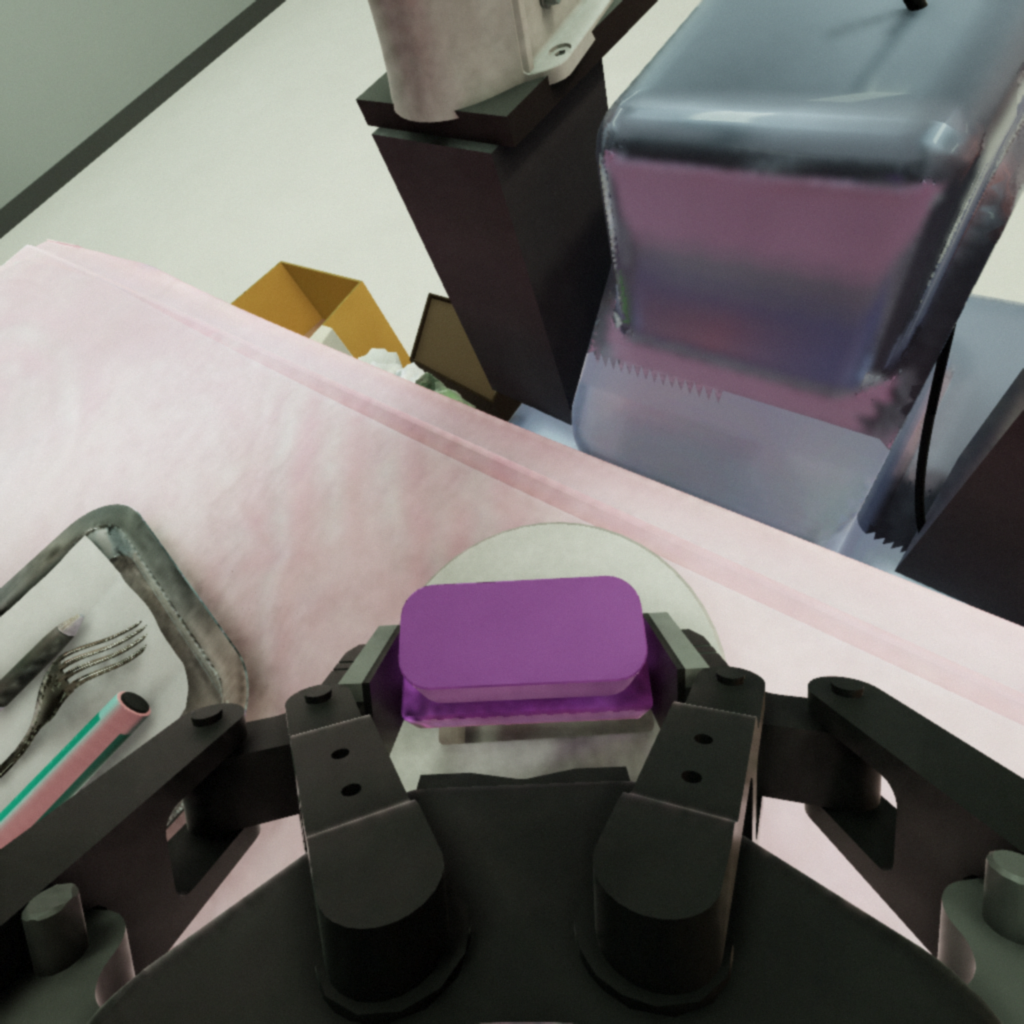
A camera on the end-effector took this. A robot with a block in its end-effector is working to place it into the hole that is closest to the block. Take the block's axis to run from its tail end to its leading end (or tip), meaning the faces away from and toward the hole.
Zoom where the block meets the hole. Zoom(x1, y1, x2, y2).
zoom(300, 460, 700, 860)
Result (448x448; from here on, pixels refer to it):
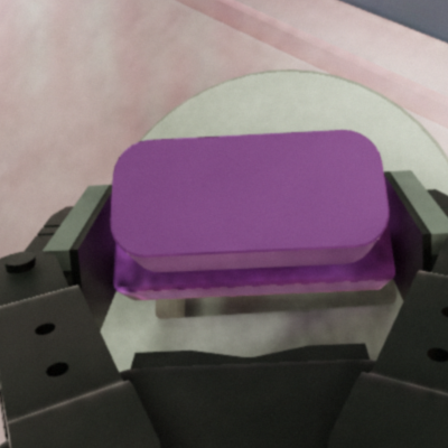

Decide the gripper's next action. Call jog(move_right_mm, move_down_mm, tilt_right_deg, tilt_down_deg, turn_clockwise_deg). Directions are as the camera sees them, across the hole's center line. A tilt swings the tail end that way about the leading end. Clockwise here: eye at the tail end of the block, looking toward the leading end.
jog(1.1, 1.9, -14, -2, 0)
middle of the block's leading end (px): (252, 230)
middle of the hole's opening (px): (267, 247)
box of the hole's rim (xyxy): [154, 176, 397, 319]
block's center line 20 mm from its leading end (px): (250, 212)
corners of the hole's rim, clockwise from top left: (159, 200), (379, 176), (397, 304), (154, 319)
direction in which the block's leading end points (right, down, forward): [0.05, 0.46, 0.89]
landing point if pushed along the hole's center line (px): (263, 240)
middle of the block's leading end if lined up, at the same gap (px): (256, 238)
